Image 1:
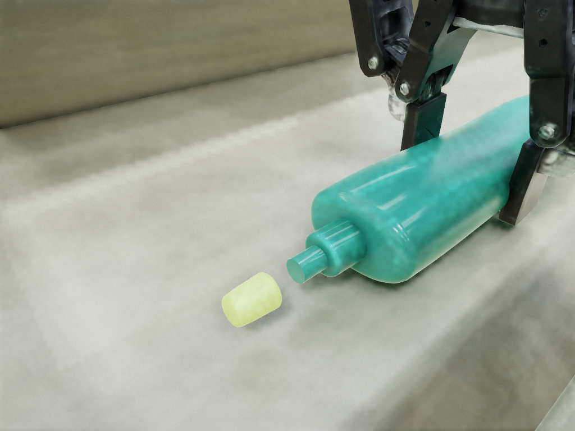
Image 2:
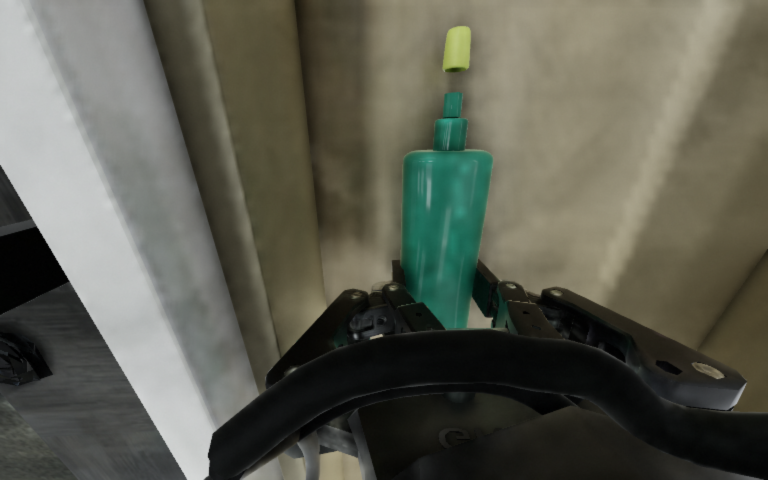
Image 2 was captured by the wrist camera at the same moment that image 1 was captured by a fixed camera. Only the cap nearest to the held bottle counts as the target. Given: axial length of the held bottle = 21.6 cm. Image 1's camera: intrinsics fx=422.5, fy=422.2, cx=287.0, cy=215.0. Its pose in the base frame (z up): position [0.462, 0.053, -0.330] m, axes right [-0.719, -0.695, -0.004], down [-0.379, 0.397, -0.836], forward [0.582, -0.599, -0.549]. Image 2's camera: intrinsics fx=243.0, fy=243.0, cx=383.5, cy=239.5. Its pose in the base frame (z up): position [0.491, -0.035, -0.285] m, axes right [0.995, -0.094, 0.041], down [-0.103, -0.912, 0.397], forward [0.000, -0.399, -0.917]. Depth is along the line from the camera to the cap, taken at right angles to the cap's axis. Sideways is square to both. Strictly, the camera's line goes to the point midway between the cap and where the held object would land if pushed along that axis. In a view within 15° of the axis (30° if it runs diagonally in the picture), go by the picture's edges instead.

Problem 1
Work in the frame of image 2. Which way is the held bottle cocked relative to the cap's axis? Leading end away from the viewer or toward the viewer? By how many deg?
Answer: away, 1.3°
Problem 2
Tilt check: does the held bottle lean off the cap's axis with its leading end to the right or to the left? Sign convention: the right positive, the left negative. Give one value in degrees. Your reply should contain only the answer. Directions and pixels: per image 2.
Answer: -0.4
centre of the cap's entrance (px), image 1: x=270, y=289
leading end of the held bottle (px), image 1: x=295, y=271
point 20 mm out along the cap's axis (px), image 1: x=317, y=261
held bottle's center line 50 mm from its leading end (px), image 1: x=393, y=212
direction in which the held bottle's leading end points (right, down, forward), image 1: [-0.75, 0.37, -0.54]
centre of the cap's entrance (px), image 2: x=455, y=70
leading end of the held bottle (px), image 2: x=453, y=93
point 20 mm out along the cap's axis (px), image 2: x=451, y=118
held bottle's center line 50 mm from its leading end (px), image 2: x=444, y=197
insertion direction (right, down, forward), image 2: [-0.01, -0.91, -0.41]
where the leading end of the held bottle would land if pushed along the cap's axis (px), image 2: x=455, y=69
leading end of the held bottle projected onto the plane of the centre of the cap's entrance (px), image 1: x=271, y=285
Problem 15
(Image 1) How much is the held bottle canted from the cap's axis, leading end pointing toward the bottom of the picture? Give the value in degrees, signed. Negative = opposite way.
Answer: 0.9
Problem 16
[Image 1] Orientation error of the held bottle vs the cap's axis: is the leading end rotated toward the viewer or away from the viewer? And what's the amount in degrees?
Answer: away, 1.0°
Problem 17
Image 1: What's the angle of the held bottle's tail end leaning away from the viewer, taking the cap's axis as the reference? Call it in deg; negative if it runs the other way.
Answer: -1.0
